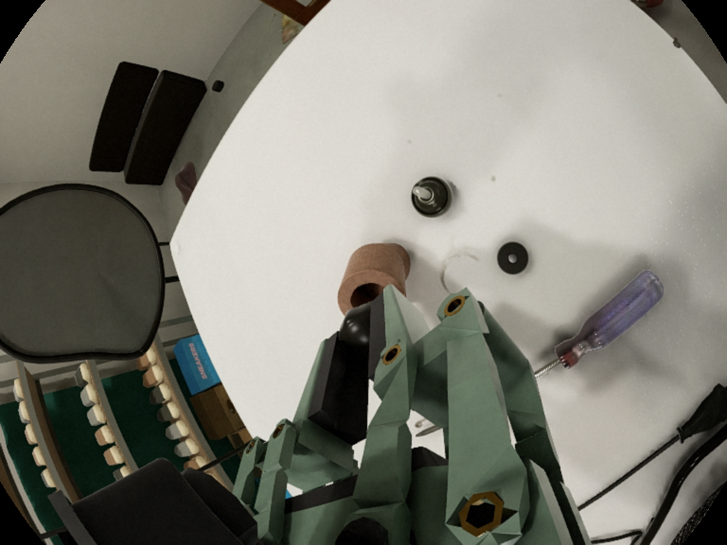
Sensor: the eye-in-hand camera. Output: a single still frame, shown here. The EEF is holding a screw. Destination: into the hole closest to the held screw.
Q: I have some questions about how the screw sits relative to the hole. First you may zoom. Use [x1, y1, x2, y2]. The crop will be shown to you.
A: [330, 270, 440, 380]
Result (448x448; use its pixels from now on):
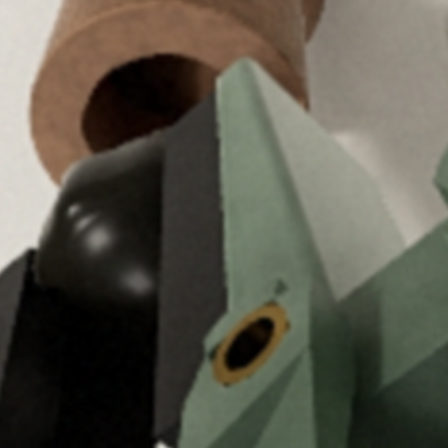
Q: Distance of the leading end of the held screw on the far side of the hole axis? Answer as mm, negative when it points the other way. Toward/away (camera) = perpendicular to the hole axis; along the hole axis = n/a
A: 0.1
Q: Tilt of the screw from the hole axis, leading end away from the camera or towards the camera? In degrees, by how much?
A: 7° away
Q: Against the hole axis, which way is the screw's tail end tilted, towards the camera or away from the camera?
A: Towards
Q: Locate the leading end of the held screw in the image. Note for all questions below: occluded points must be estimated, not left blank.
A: (167, 146)
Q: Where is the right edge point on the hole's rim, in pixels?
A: (254, 140)
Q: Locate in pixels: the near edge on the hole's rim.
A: (177, 54)
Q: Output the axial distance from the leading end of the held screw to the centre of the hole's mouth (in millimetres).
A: 4.1
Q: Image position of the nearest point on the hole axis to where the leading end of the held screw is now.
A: (165, 145)
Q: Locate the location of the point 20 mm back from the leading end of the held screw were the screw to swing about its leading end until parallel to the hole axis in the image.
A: (155, 238)
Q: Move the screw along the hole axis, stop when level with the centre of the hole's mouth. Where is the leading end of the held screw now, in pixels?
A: (170, 130)
